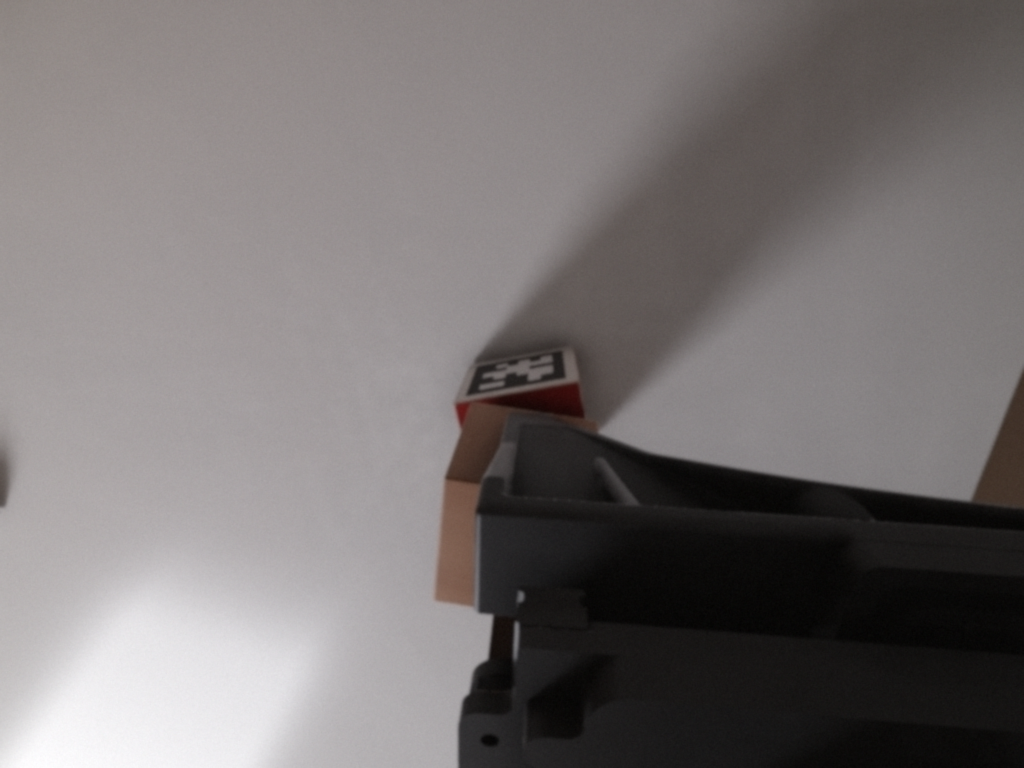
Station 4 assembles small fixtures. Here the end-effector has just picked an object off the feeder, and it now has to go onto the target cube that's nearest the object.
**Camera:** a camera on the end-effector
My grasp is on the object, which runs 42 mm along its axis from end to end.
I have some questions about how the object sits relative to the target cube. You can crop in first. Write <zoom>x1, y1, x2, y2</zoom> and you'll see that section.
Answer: <zoom>400, 320, 640, 560</zoom>
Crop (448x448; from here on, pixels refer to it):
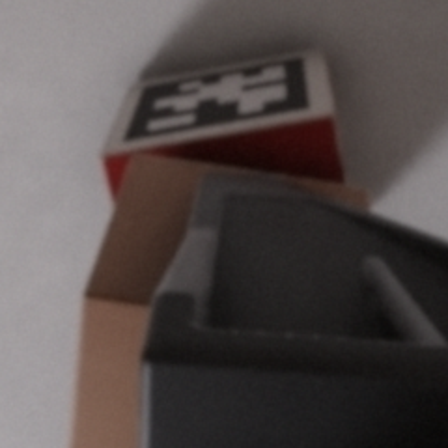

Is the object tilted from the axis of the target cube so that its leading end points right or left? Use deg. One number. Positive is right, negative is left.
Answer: 2

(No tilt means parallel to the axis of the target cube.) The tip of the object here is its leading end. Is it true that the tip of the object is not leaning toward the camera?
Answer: No

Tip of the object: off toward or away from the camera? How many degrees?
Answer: Toward, 4°

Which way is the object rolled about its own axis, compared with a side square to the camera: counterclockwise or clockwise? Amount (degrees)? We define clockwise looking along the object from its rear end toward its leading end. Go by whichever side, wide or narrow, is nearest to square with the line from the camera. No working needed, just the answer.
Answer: Clockwise, 3°

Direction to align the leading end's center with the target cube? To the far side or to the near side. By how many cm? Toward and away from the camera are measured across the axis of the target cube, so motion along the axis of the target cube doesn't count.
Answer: Near side, 0.37 cm

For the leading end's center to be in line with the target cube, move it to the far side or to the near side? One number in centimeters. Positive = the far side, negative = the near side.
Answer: -0.37

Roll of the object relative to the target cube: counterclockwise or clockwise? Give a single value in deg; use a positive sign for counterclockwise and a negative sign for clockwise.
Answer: -20

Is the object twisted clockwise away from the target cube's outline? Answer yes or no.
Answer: Yes

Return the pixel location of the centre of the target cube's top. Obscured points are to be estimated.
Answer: (238, 243)

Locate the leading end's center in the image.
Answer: (236, 269)

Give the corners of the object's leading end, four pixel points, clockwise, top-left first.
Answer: (133, 150), (372, 186), (330, 380), (111, 345)

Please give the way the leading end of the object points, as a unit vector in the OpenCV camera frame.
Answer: [0.08, -0.39, 0.92]

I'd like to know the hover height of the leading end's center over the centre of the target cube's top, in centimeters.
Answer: 0.26 cm

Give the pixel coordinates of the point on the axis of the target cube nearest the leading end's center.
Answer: (238, 250)

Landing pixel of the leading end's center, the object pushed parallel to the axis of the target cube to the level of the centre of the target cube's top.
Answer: (236, 263)

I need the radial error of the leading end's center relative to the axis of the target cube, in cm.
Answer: 0.38 cm

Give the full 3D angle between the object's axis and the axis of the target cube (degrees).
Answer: 5°
